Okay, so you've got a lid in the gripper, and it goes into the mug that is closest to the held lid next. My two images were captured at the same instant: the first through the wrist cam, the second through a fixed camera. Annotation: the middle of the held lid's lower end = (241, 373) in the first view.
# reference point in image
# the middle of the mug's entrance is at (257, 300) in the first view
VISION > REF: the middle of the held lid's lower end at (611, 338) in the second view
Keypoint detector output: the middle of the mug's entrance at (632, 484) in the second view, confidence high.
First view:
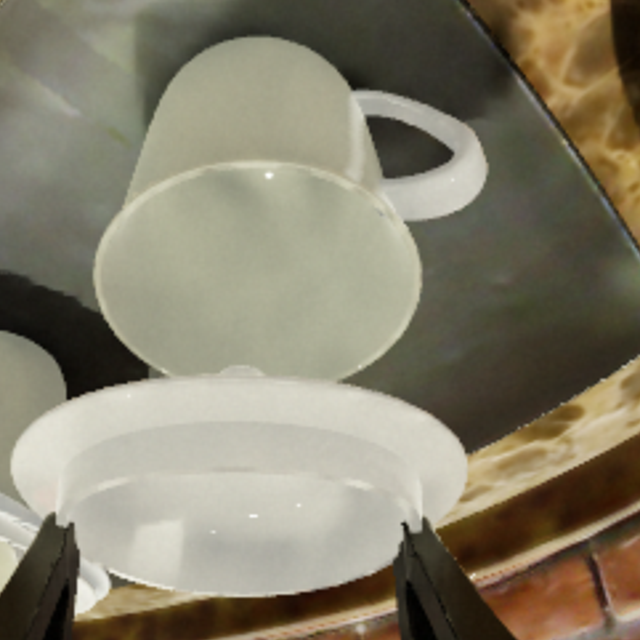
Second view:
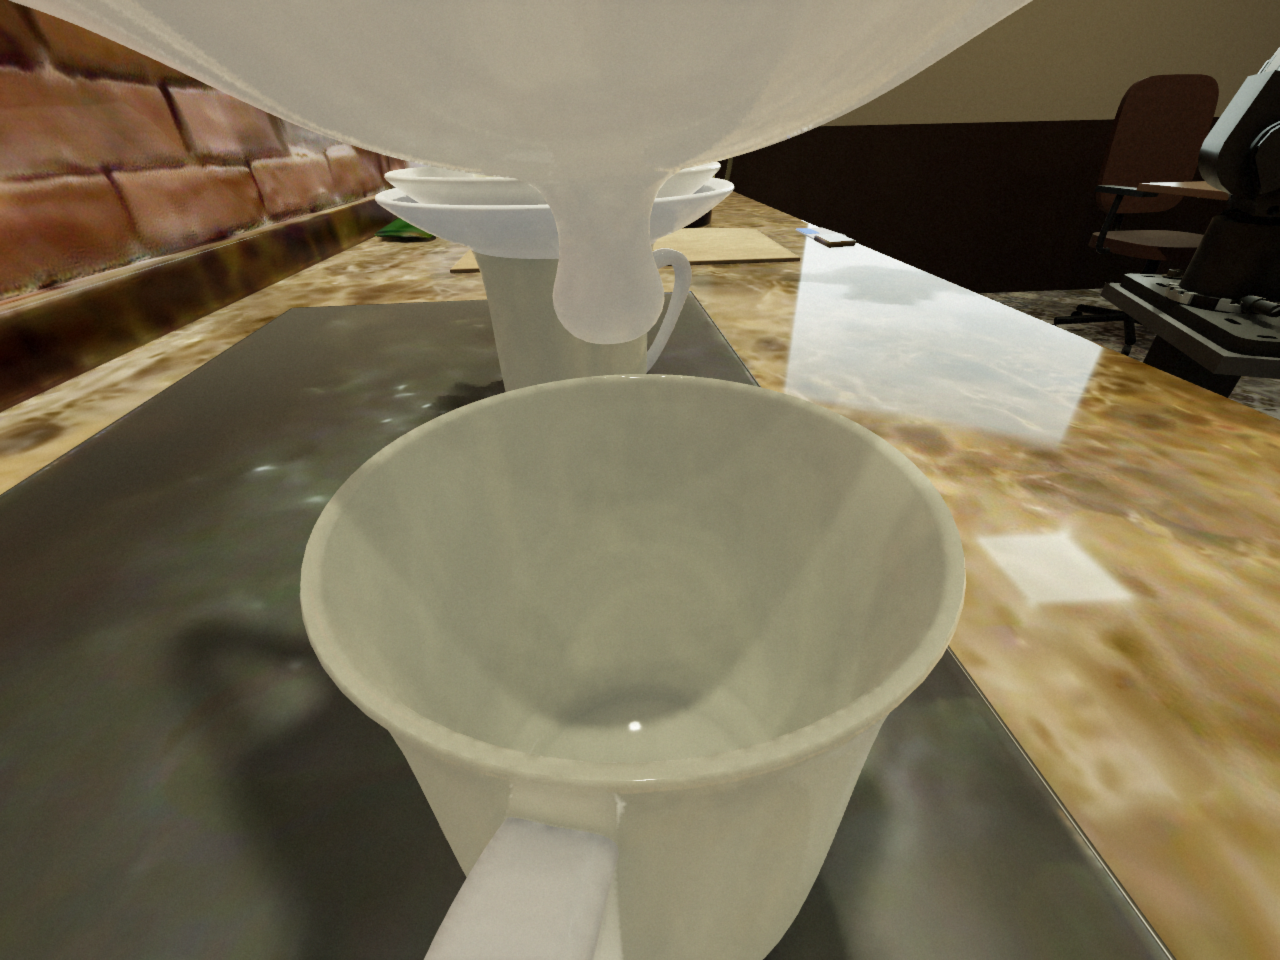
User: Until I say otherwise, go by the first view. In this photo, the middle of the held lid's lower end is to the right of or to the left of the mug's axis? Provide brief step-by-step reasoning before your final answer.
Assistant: Leading end at (241, 373), mug at (257, 300)
Gap along the axis ≈ 19.8 mm
Pushed straight in, it lands at (243, 315)
Its miss has a component of 13.6 px to the left
Scale that way ≈ 3.74 px/mm
Offset = 13.6 / 3.74 = 3.6 mm
Answer: Left

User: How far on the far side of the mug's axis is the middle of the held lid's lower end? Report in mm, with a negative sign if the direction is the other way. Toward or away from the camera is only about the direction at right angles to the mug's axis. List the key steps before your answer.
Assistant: The first view: leading end at (241, 373), mug at (257, 300)
The second view: leading end at (611, 338), mug at (632, 484)
Let g be the gap along the axis, d the offset away from the first view's camera, and s the offset to the right in the first view
s ≈ -3.6 mm
In the first view it looks 18.6 mm out along the axis: 0.72 g + 0.69 d + 0.01 s = 18.6
In the second view it looks -2.2 mm across the axis (right is positive): -0.74 d - 0.68 s = -2.2
Solving: g = 19.9 mm, d = 6.3 mm
Answer: 6.3
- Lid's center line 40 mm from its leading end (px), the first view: (239, 520)
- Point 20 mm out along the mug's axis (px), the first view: (256, 359)
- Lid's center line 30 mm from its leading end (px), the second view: (592, 67)
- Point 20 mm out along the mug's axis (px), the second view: (627, 353)
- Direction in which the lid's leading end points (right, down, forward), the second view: [0.04, 0.84, 0.55]
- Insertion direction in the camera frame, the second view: [0.02, 0.84, 0.54]
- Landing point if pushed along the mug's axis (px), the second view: (617, 461)

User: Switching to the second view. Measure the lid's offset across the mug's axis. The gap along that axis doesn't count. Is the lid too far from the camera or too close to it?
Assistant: Too far from the camera, by 7.0 mm.

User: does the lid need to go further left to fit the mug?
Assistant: no

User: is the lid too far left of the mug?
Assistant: yes
